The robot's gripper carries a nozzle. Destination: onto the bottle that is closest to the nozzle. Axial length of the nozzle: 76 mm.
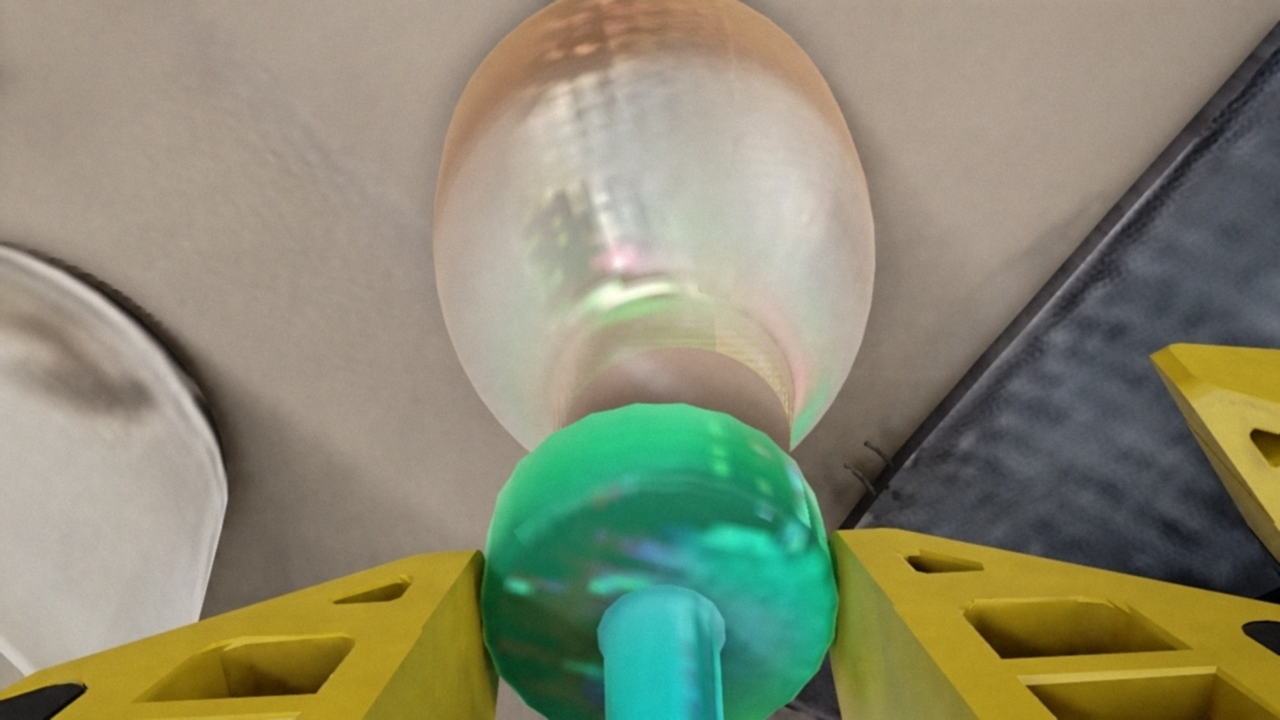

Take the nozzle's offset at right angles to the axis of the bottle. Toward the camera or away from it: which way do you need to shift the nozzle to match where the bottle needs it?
Toward
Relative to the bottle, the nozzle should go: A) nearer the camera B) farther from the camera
A
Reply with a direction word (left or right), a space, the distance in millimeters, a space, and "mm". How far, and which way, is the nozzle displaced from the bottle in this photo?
left 3.0 mm
